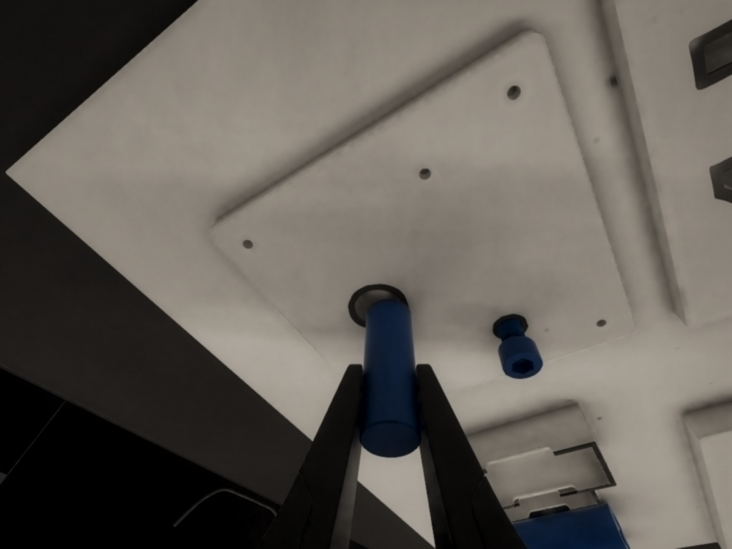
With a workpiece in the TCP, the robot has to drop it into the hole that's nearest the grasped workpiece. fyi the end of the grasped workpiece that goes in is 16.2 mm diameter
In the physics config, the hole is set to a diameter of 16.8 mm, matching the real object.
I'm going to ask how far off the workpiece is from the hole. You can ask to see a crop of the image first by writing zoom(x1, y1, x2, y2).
zoom(230, 240, 480, 490)
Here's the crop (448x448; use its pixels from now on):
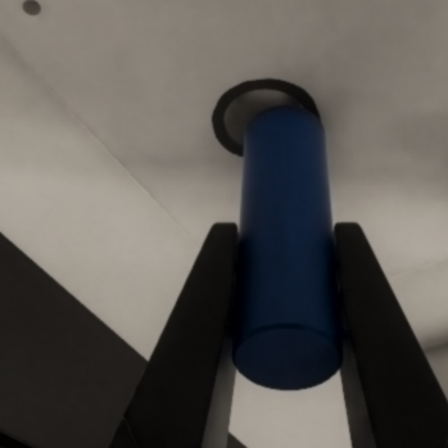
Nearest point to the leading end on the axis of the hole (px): [265, 129]
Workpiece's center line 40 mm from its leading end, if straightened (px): [284, 304]
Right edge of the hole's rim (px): [308, 123]
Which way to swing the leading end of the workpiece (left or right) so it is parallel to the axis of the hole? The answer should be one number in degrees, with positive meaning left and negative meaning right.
-0.4
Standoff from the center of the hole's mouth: 1.9 mm
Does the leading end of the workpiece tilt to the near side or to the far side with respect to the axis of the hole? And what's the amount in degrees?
Far side, 0.9 degrees
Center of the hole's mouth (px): [265, 122]
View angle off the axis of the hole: 40.2 degrees
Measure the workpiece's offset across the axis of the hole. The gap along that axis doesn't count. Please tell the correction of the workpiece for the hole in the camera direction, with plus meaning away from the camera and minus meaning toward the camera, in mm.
-1.5 mm
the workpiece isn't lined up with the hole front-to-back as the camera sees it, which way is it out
back, away from the camera
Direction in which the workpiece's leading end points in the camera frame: [0.04, -0.56, 0.82]
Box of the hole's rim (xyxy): [223, 89, 308, 154]
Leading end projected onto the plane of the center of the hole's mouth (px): [284, 128]
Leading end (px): [284, 135]
